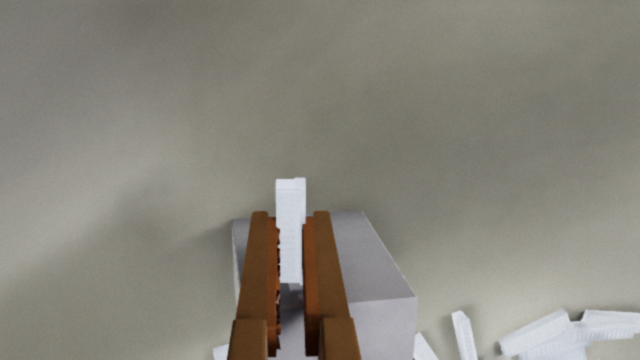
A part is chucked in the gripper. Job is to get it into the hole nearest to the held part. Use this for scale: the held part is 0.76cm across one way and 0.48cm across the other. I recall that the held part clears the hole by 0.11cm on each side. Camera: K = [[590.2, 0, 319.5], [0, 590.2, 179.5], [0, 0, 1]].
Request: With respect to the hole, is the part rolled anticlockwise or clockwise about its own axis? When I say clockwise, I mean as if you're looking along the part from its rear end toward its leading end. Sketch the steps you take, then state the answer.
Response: Across its leading end, its midline runs from (277,280) to (304,280)
Matched to the hole, that would run from (277,281) to (304,278)
So it's rolled about 9° clockwise
=> Clockwise
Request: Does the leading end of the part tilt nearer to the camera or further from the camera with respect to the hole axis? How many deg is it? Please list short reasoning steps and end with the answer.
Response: If it were straight, the part would be seen about 60° from end-on
It's seen about 53° from end-on
Its rear end leans 60 - 53 = 7° nearer to the camera, so its leading end points further from the camera
=> Further, 7°
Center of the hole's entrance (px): (307,287)
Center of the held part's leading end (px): (291,280)
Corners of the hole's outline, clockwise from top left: (288,282), (322,279), (326,292), (291,295)
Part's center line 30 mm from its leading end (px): (290,185)
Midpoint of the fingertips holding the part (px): (290,230)
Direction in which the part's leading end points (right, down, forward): [-0.02, 0.88, 0.47]
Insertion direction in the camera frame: [-0.01, 0.94, 0.35]
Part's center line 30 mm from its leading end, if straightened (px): (290,179)
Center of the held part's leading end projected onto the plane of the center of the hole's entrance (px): (291,286)
